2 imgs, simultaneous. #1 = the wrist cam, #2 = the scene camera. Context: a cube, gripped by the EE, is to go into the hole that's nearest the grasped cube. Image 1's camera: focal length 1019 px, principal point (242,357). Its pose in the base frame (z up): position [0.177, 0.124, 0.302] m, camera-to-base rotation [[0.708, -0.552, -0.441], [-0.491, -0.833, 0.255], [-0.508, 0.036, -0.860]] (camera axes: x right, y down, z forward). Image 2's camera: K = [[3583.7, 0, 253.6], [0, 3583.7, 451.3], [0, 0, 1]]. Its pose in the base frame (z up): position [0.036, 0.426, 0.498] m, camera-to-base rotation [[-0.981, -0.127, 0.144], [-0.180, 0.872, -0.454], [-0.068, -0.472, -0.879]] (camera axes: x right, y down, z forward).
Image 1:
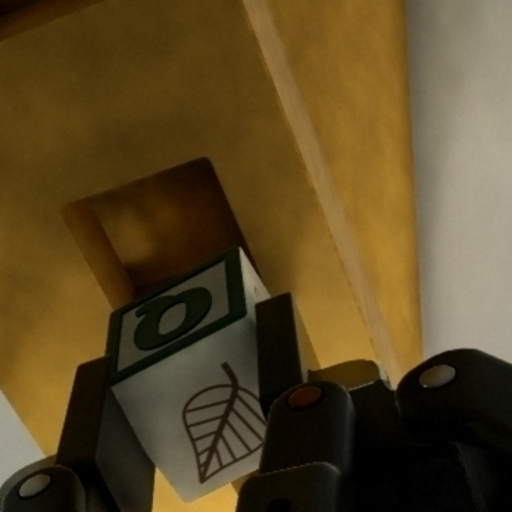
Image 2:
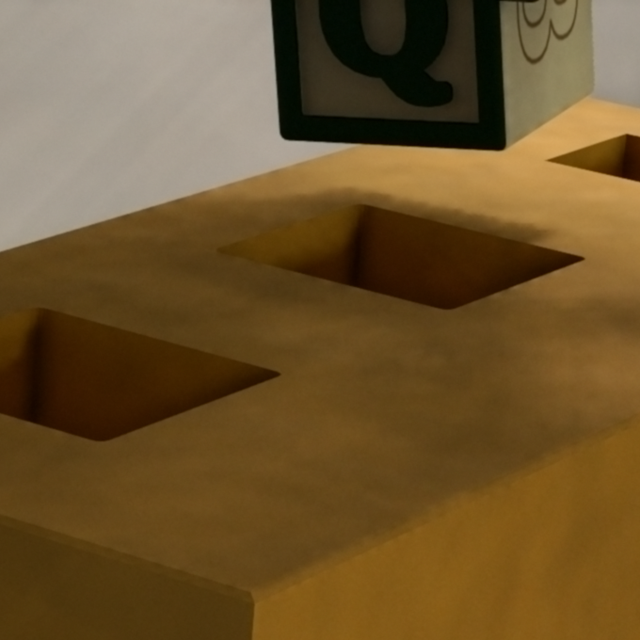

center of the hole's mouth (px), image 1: (164,249)
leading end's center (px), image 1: (210,334)
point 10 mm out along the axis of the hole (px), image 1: (159,275)
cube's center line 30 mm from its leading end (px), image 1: (214,415)
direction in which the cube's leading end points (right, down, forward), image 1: [-0.05, -0.50, 0.86]
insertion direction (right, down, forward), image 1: [0.03, -0.60, 0.80]
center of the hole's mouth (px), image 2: (401,254)
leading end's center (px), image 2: (439,117)
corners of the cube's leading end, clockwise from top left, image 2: (277,142), (377,84), (597,94), (507,154)
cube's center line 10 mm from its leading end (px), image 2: (435,38)
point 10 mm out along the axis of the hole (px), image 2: (409,174)
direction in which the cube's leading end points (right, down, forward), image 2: [0.07, 0.94, 0.32]
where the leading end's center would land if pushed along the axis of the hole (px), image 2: (429,224)
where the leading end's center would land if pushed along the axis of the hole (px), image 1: (213,297)
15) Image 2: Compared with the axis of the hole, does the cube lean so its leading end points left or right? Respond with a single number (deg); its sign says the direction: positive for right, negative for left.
8
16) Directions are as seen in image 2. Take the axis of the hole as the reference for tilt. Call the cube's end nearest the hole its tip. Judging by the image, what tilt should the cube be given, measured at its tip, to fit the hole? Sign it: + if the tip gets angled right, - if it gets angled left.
-8°
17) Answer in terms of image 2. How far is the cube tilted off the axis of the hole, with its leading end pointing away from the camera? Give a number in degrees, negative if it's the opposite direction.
1
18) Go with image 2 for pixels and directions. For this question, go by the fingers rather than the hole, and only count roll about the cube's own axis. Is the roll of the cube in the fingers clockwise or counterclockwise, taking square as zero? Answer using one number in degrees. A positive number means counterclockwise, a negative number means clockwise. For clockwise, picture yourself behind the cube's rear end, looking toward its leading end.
9
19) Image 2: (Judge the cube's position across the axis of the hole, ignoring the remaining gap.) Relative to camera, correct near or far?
Near
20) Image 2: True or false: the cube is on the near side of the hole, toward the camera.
False
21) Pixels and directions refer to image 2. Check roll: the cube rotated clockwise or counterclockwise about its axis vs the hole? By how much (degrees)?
counterclockwise, 8 deg
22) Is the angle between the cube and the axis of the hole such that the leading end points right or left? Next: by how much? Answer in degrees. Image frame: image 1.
left, 4 deg
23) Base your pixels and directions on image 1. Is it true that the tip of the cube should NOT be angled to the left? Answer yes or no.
yes
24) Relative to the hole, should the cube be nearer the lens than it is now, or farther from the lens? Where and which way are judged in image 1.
Nearer
